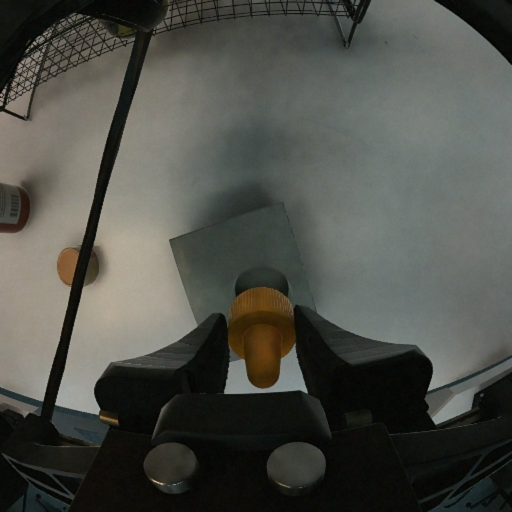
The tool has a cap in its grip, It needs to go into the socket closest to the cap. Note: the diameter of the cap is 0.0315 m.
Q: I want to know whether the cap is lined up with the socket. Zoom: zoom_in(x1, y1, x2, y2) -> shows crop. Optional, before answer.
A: zoom_in(180, 250, 350, 420)
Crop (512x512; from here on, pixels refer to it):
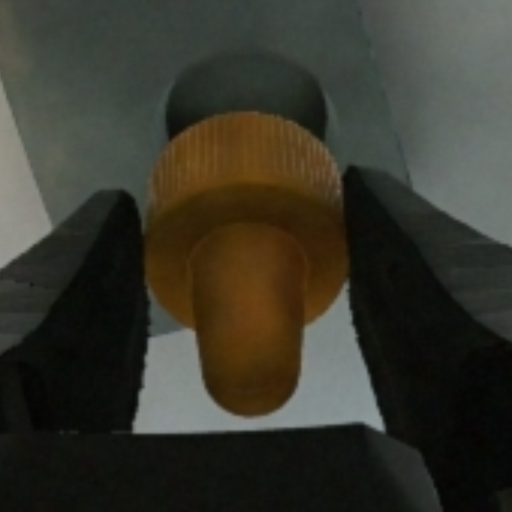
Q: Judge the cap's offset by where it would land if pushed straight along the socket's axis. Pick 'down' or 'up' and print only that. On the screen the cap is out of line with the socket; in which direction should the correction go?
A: up
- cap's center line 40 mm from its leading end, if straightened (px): (241, 288)
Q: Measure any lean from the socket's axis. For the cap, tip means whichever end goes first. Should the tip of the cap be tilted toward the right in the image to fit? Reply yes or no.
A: yes
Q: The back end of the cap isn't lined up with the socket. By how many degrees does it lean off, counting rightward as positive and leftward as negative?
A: +2°
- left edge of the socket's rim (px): (150, 141)
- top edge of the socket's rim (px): (245, 47)
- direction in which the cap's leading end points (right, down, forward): [0.00, -0.32, 0.95]
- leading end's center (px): (244, 196)
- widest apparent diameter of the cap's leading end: 192 px
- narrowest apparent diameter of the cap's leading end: 163 px
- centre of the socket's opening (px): (245, 142)
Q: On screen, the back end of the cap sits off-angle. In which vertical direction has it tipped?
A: Down
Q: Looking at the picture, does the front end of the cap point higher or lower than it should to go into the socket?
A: higher
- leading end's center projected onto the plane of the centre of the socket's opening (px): (246, 159)
